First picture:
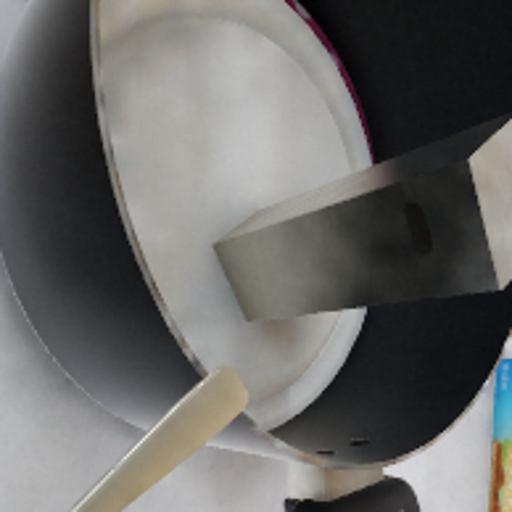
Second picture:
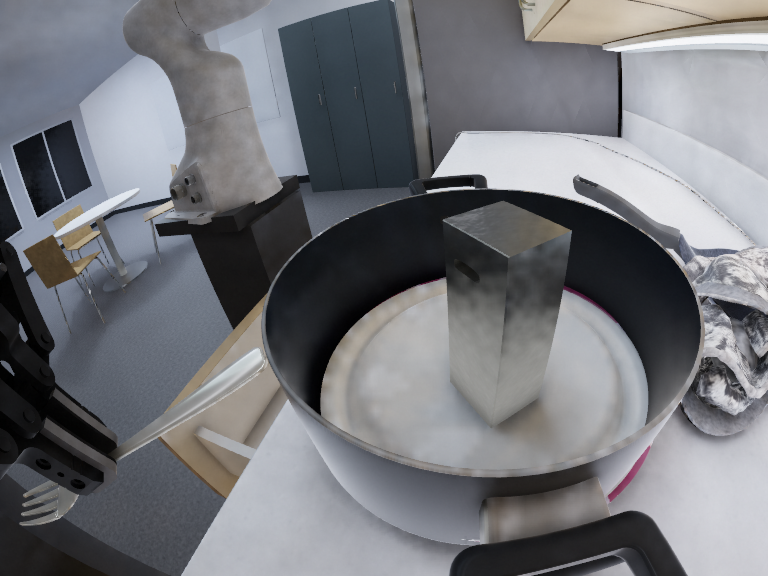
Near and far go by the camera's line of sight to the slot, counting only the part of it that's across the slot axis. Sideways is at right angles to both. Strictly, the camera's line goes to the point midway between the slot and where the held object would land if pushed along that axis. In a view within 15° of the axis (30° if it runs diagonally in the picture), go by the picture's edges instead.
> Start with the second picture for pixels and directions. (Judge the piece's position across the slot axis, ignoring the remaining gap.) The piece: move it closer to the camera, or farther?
Closer

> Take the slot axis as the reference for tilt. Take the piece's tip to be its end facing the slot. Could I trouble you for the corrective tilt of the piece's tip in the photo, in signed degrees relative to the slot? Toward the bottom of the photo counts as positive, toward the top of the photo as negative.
+12°

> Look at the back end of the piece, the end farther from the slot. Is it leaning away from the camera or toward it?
Away

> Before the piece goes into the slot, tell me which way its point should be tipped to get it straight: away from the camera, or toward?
Away

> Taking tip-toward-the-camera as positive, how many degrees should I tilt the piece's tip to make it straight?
-2 degrees

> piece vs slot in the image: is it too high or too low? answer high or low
low
